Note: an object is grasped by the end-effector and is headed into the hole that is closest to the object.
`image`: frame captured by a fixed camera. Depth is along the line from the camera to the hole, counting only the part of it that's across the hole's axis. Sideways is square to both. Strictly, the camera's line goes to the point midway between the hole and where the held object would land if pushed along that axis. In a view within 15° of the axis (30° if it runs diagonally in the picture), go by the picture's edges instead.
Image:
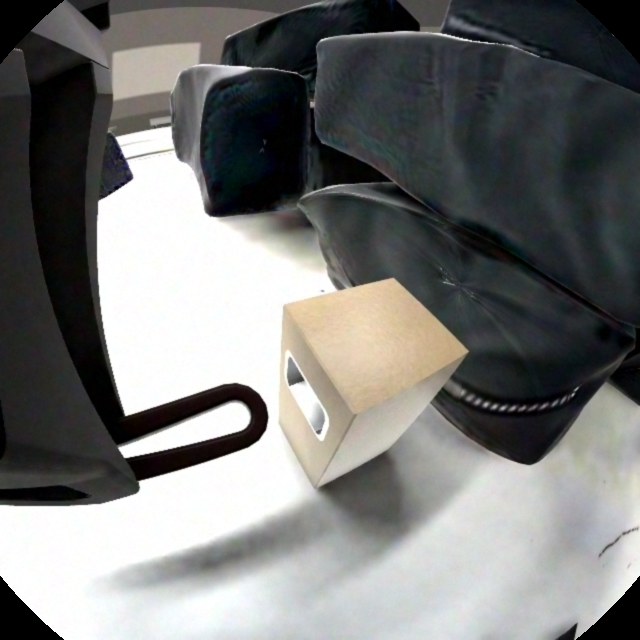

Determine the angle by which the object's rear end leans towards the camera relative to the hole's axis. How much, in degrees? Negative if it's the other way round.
-1
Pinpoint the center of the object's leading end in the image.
[265, 405]
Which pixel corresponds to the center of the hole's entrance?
[303, 396]
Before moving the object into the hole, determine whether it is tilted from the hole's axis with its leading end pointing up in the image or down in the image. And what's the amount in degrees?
up, 1°
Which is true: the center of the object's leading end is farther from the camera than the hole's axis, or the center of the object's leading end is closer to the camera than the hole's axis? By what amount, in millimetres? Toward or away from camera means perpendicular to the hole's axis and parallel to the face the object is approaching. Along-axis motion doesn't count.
closer, 6 mm
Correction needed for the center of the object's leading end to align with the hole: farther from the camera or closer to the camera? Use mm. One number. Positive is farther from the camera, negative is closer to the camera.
6
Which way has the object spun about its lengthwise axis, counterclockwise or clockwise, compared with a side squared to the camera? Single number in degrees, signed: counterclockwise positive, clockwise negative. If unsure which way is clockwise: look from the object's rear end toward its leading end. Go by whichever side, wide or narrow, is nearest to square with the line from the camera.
3
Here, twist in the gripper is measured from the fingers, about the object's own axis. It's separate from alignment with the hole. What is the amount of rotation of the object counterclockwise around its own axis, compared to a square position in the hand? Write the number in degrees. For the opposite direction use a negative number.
-22
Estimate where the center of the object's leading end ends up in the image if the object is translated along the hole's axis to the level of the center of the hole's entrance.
[308, 389]
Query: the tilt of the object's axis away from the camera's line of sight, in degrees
82°
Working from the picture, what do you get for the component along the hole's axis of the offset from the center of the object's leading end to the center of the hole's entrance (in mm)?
12 mm
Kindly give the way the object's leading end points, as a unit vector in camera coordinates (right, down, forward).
[0.87, -0.27, 0.42]
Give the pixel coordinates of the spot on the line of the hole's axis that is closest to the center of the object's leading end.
[263, 411]
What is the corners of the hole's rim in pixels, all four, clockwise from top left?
[288, 352], [326, 415], [319, 437], [286, 381]
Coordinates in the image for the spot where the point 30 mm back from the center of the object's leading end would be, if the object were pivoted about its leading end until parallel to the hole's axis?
[153, 441]
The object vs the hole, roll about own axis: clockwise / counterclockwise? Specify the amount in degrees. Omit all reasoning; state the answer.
clockwise, 24°
